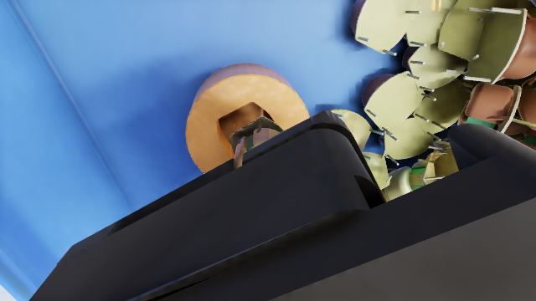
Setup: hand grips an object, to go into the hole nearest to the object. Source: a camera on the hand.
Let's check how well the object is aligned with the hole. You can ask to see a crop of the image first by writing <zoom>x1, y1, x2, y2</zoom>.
<zoom>170, 50, 330, 210</zoom>
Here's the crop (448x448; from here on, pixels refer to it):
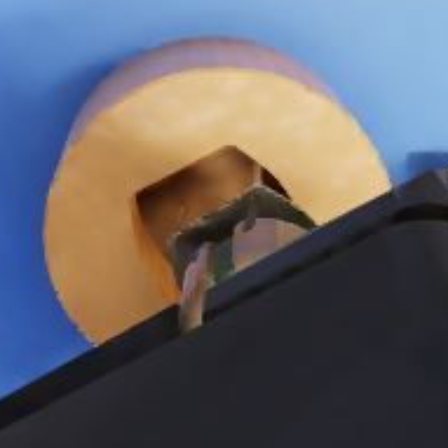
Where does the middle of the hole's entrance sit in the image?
(224, 246)
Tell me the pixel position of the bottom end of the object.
(262, 246)
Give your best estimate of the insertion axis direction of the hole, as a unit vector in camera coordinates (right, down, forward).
[-0.12, -0.45, 0.88]
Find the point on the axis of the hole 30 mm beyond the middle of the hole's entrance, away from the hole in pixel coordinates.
(237, 326)
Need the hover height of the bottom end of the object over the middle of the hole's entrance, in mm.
1.4 mm
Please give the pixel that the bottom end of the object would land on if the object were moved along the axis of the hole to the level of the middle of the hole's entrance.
(261, 243)
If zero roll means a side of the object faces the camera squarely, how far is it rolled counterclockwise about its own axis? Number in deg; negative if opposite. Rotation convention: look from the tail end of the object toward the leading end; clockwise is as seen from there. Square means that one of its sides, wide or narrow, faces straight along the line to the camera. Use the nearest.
32
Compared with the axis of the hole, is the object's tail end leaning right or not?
no
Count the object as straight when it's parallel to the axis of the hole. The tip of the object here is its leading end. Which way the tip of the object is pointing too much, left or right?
It points too much to the right.
